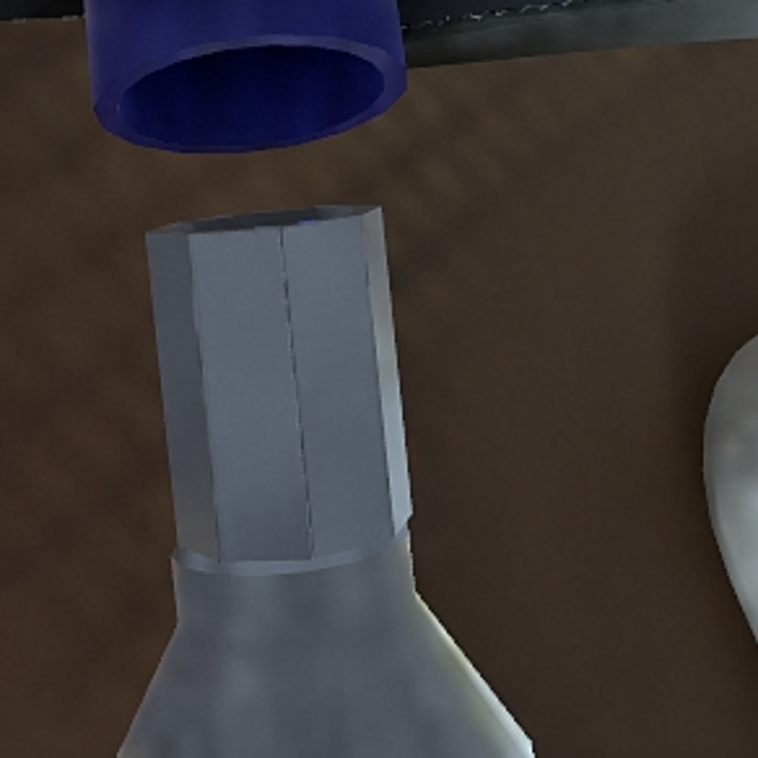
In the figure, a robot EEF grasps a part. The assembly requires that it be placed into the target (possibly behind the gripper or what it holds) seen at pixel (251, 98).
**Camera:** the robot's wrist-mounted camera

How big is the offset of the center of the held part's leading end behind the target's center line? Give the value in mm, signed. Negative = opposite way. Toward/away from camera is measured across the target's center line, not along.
4.5
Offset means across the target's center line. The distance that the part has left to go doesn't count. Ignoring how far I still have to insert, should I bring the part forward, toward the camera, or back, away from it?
I should bring it forward.
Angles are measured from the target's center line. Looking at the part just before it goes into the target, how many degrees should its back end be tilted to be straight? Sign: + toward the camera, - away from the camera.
+22°
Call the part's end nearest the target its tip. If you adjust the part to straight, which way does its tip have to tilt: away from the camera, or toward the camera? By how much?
Away from the camera, 22 degrees
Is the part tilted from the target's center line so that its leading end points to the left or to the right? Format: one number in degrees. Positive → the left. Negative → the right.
0
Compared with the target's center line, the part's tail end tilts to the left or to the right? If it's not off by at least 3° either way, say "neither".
neither
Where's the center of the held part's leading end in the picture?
(263, 218)
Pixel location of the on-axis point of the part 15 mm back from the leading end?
(291, 473)
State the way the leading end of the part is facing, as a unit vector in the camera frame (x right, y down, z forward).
[-0.11, -0.99, -0.04]
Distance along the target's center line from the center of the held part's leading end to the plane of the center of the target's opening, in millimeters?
5.8 mm
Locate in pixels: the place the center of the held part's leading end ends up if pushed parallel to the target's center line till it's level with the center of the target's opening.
(254, 125)
